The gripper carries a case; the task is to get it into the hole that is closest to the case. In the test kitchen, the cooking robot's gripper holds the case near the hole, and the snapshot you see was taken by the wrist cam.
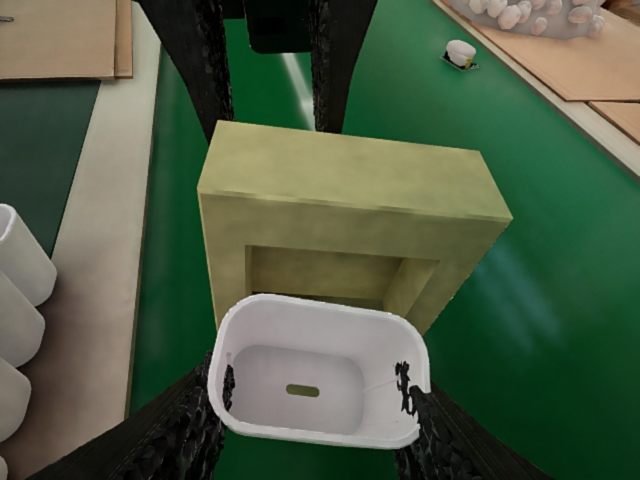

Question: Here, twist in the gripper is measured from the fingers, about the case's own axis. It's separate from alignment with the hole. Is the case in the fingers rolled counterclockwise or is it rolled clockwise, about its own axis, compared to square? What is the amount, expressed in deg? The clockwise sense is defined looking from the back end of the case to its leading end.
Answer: clockwise, 9°
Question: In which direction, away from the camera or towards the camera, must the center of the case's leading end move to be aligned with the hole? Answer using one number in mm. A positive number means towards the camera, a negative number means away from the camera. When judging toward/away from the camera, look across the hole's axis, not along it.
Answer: 1.6
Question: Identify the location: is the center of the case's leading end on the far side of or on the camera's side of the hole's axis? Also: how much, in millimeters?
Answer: far side, 1.6 mm
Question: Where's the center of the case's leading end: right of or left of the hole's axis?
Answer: left
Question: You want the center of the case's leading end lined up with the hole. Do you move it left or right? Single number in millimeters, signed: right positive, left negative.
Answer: 4.6
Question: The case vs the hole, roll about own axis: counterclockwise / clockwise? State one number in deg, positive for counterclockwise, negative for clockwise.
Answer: -3
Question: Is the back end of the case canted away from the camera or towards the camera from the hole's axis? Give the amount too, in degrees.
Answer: away, 11°
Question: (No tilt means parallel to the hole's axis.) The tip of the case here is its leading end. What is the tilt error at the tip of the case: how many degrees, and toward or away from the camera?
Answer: 11° toward the camera
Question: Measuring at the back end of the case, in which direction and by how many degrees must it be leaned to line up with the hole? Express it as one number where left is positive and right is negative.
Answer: -7°
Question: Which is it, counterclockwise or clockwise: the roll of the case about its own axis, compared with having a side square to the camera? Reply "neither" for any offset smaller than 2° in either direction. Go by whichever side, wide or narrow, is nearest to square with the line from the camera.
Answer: clockwise
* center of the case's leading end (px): (314, 328)
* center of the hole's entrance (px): (330, 302)
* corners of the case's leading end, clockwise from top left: (249, 289), (409, 315), (357, 353), (245, 337)
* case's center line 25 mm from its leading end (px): (303, 433)
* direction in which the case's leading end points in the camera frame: [0.10, -0.87, 0.49]
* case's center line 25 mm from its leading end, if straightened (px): (315, 430)
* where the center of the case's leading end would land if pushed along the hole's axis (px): (314, 305)
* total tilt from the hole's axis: 13°
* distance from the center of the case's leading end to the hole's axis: 4.8 mm
